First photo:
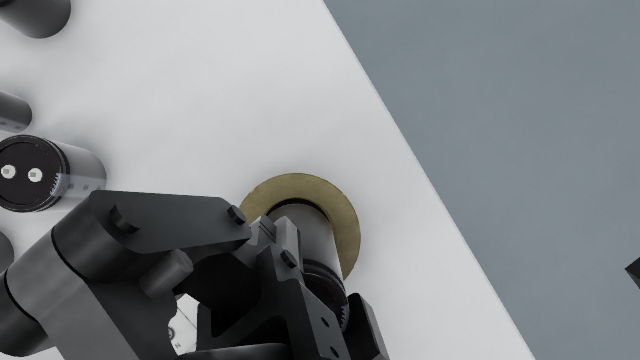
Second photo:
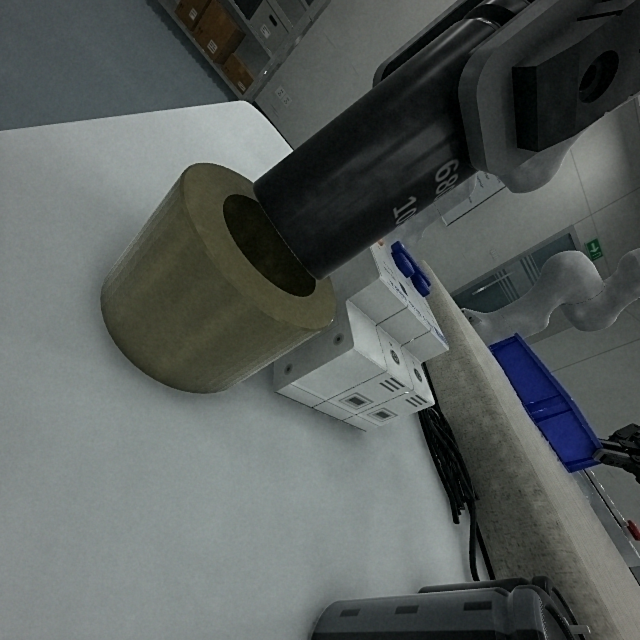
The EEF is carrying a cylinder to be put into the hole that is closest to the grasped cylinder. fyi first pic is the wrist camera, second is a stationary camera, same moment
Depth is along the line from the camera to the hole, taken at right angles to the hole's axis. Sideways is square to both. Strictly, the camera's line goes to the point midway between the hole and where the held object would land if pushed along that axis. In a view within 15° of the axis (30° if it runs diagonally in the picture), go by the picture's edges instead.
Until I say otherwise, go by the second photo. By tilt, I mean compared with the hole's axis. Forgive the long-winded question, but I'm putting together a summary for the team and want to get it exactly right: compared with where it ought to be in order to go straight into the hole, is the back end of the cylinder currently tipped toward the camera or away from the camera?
Away
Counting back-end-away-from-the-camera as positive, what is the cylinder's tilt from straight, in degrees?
17 degrees
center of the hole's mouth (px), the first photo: (296, 237)
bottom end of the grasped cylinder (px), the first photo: (295, 238)
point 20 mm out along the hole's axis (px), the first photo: (296, 240)
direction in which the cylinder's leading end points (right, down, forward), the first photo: [-0.06, -0.26, 0.96]
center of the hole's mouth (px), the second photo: (275, 245)
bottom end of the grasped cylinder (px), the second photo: (286, 236)
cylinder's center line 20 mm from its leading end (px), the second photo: (348, 190)
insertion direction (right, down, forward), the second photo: [-0.75, 0.49, 0.44]
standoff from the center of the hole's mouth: 4.3 mm
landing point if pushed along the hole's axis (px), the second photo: (275, 246)
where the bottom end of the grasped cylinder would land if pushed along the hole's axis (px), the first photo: (295, 237)
